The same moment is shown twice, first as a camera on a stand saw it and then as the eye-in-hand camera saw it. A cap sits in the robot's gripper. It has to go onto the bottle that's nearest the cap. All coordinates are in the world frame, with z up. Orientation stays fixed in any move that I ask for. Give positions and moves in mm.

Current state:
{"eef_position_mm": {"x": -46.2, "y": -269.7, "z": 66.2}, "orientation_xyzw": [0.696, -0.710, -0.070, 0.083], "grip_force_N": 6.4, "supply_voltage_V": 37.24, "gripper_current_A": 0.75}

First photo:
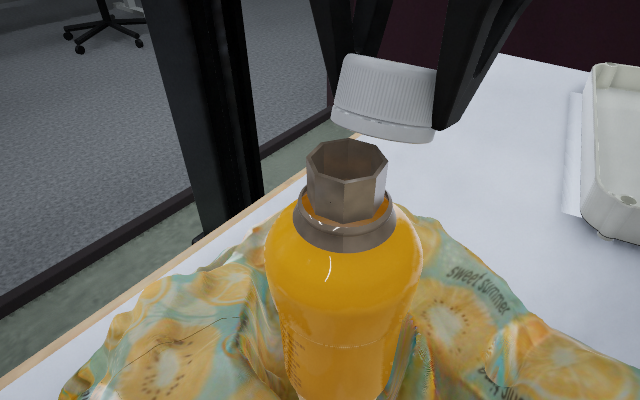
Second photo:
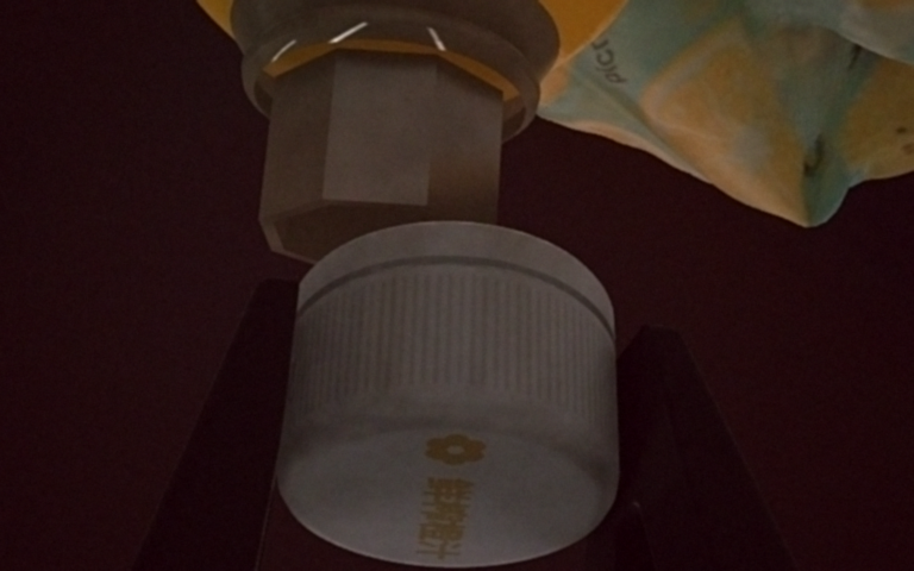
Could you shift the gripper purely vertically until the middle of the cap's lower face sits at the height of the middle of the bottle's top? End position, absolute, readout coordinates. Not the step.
{"x": -46.2, "y": -269.7, "z": 56.4}
